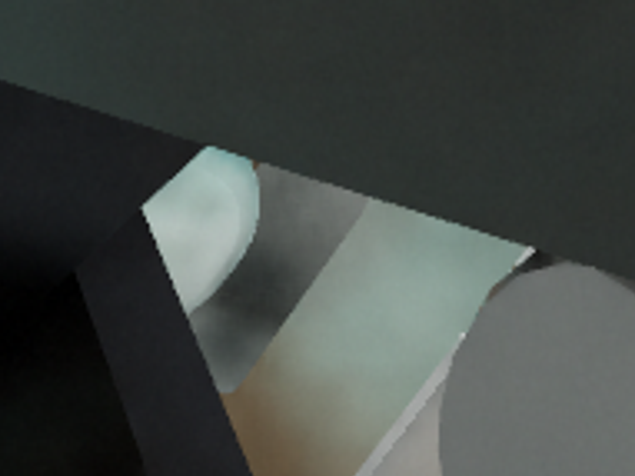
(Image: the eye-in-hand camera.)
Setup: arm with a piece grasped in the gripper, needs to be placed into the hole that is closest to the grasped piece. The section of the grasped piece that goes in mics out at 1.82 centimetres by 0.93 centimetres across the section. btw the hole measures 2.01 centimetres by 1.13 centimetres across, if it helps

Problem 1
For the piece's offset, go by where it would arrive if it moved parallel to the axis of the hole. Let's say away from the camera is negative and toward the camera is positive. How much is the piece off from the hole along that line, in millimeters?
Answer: -2 mm
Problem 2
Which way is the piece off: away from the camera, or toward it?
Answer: away
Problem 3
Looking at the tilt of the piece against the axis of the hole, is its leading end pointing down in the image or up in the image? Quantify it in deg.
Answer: Down, 2°
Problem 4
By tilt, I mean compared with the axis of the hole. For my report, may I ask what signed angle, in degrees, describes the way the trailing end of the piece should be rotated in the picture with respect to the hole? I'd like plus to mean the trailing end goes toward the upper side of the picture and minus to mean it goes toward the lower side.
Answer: -2°
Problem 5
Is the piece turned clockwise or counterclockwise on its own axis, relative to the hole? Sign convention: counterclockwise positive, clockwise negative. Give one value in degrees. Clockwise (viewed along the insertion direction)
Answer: 4
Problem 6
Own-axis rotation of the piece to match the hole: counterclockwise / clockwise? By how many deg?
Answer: Clockwise, 4°
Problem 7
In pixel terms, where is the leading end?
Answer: (220, 231)
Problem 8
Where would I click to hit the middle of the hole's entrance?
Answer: (271, 241)
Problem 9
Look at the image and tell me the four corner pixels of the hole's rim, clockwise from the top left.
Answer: (319, 76), (381, 186), (222, 409), (174, 290)
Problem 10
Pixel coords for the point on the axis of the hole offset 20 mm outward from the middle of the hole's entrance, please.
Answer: (17, 173)
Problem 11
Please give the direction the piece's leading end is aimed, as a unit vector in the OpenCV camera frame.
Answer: [0.84, 0.33, 0.43]
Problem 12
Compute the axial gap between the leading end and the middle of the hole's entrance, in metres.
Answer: 0.003 m
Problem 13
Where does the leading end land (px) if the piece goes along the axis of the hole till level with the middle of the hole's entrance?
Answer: (253, 240)
